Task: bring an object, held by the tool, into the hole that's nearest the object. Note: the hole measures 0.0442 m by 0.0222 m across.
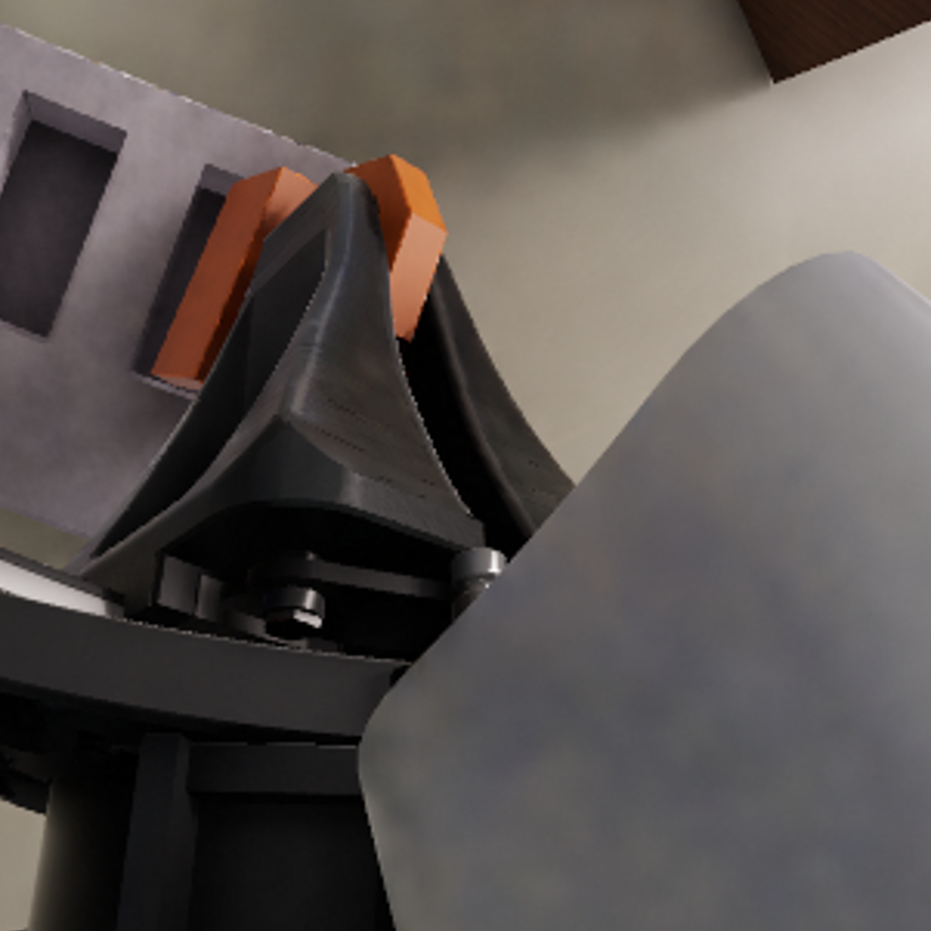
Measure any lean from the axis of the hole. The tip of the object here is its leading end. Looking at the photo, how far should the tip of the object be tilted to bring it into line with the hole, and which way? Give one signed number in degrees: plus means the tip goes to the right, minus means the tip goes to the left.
16°
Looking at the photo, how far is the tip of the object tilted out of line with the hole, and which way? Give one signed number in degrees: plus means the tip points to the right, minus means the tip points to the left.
-16°
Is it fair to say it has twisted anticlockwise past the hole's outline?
No
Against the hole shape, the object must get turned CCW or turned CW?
CCW
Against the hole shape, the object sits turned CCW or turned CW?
CW
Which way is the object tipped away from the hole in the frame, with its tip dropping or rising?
dropping
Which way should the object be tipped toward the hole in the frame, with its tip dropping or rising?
rising
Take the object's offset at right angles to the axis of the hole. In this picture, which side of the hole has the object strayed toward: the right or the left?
It has strayed toward the right.
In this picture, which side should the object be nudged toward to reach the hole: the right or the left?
It should be nudged toward the left.
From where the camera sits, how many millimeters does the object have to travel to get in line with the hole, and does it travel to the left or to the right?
1.8 mm, to the left
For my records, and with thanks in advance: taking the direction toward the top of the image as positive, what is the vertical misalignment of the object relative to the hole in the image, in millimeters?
-1.6 mm
